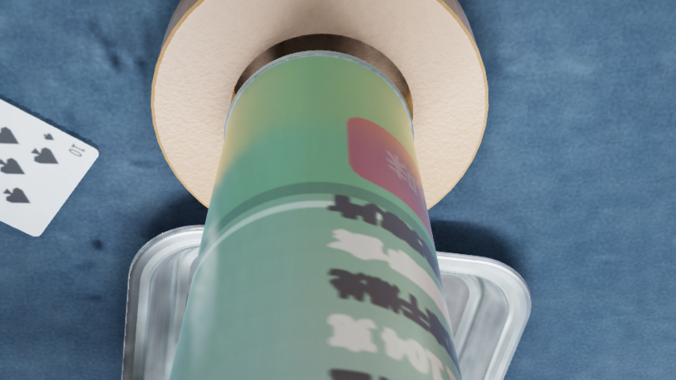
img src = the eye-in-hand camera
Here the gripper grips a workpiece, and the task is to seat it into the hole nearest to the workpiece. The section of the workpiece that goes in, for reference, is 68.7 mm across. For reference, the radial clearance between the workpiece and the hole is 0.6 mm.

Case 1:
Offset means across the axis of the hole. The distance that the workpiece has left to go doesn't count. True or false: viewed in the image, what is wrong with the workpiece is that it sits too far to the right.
False
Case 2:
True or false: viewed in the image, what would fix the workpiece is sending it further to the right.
True
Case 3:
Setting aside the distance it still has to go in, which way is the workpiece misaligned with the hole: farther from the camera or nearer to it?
Nearer
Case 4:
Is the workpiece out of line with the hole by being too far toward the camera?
Yes
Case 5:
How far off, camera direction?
1.2 mm too close to the camera.
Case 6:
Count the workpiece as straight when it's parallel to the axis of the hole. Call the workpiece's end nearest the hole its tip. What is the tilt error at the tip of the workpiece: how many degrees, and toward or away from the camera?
7° away from the camera
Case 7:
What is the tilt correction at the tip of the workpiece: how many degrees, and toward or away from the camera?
7° toward the camera
